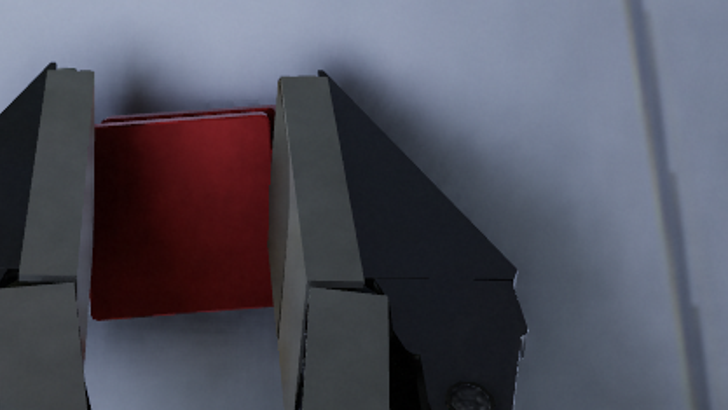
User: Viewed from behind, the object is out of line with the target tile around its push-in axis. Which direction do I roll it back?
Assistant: Counterclockwise
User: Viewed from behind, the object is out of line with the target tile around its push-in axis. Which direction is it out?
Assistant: Clockwise
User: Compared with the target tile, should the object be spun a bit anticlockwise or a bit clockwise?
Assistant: anticlockwise
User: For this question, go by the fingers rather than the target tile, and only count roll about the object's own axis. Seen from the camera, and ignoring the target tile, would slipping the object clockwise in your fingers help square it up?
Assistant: Yes
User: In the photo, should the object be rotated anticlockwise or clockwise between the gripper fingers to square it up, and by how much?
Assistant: It should be rotated 5° clockwise between the fingers.
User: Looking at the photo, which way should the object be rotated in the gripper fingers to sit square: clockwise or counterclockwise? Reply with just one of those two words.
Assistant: clockwise
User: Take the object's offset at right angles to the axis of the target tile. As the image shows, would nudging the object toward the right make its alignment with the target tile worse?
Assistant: No
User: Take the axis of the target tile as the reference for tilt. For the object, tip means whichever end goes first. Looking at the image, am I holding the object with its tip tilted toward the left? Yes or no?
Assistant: Yes
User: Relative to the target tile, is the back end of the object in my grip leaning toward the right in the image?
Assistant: Yes
